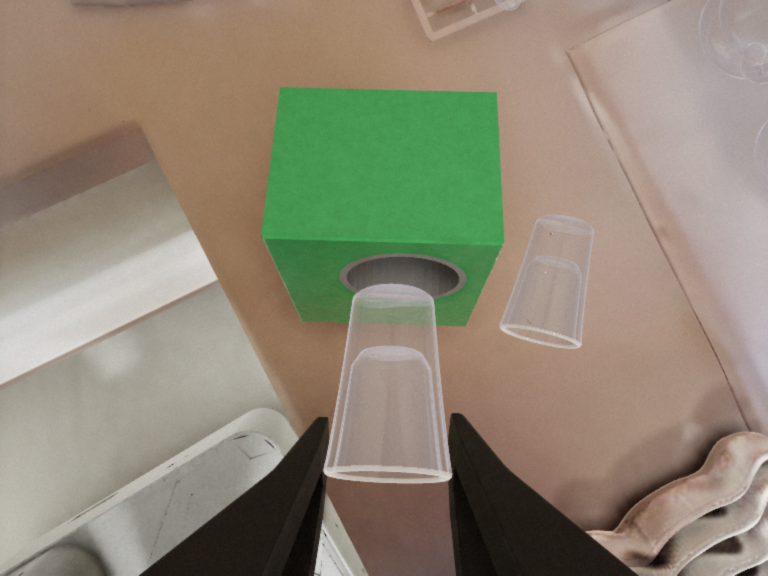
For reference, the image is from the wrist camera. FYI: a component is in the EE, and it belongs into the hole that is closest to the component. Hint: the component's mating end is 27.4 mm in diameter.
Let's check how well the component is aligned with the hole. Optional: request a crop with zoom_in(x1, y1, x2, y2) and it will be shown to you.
zoom_in(240, 180, 570, 510)
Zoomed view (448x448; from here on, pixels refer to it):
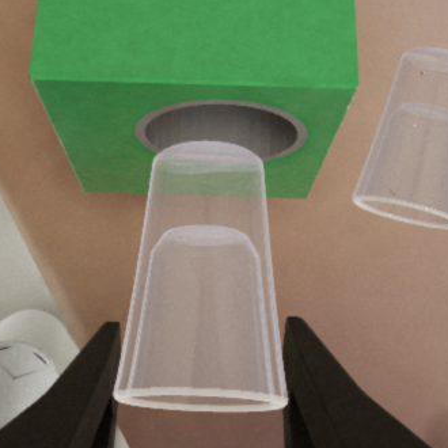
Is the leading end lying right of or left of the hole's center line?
left
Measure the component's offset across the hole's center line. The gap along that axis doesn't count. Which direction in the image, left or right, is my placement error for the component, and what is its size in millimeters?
Left, 2.6 mm
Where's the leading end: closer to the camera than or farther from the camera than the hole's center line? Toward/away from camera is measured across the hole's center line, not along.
farther
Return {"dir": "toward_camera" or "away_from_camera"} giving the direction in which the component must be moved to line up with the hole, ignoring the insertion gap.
{"dir": "toward_camera"}
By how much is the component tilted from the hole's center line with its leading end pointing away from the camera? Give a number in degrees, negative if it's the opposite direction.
+3
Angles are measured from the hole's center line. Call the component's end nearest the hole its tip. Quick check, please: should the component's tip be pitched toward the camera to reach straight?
Yes
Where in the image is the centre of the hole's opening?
[220, 135]
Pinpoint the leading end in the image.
[208, 161]
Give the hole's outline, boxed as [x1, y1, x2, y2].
[145, 104, 297, 162]
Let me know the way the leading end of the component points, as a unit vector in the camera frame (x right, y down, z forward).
[0.04, -0.91, 0.41]
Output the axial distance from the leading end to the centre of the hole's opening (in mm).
1.6
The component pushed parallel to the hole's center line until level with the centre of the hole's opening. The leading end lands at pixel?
[208, 155]
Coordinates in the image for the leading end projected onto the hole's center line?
[220, 143]
